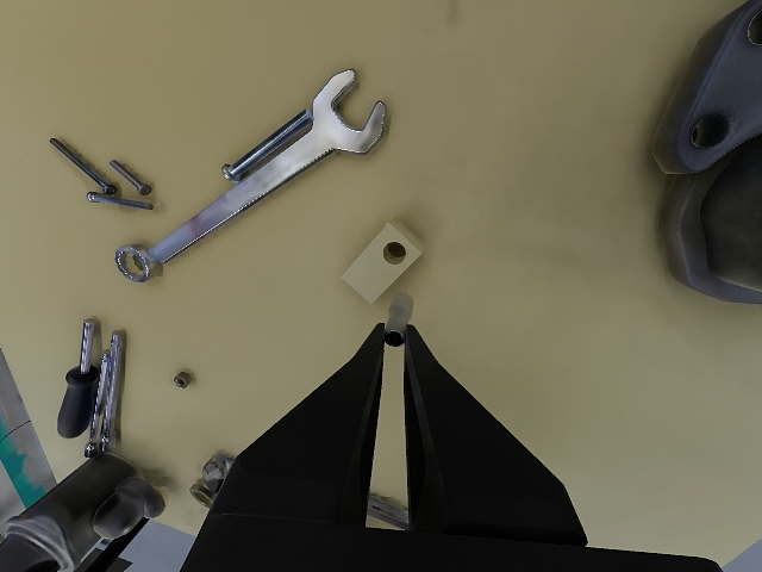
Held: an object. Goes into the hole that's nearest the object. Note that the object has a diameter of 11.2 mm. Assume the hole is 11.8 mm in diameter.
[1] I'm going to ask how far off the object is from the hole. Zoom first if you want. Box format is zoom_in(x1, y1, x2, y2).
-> zoom_in(330, 220, 470, 360)
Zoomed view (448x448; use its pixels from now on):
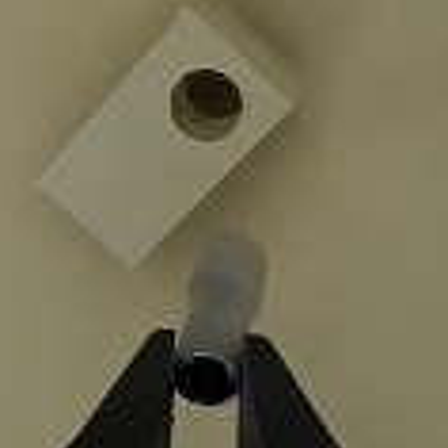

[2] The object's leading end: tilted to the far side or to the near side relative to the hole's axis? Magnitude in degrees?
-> 14 degrees to the near side

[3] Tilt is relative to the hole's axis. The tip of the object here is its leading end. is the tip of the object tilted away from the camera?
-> no

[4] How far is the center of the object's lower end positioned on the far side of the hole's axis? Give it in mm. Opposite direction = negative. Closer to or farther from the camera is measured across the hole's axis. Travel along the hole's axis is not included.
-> 16.9

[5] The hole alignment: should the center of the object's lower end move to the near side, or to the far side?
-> Near side

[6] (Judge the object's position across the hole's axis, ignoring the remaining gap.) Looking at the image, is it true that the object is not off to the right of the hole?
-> No

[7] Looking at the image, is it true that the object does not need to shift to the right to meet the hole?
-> Yes

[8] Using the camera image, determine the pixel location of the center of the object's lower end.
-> (232, 261)

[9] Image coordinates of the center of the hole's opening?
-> (205, 105)

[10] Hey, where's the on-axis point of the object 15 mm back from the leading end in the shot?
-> (216, 329)

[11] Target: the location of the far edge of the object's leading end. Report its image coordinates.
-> (220, 287)

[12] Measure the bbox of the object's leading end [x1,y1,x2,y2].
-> [195, 231, 269, 290]

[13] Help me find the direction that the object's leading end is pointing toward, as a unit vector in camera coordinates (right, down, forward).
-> [0.20, -0.57, 0.80]

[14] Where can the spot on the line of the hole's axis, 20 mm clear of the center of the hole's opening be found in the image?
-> (185, 140)

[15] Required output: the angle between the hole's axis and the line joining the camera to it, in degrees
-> 16

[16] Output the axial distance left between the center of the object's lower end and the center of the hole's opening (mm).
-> 14.6

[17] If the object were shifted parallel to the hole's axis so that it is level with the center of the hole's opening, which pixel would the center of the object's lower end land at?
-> (241, 226)
